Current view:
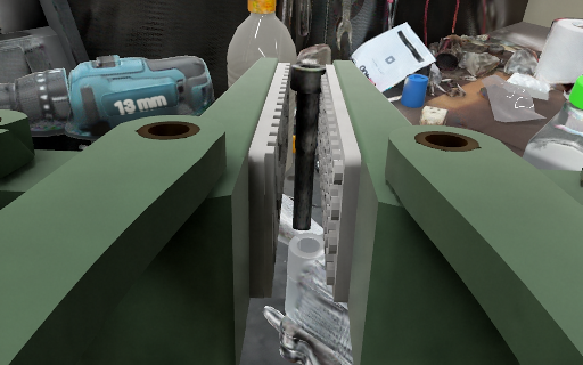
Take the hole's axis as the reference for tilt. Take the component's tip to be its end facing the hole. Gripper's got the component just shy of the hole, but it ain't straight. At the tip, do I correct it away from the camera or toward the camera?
Away

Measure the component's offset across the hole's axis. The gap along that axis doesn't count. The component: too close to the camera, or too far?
Too far

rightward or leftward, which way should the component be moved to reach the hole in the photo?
rightward

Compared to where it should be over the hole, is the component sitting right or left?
left
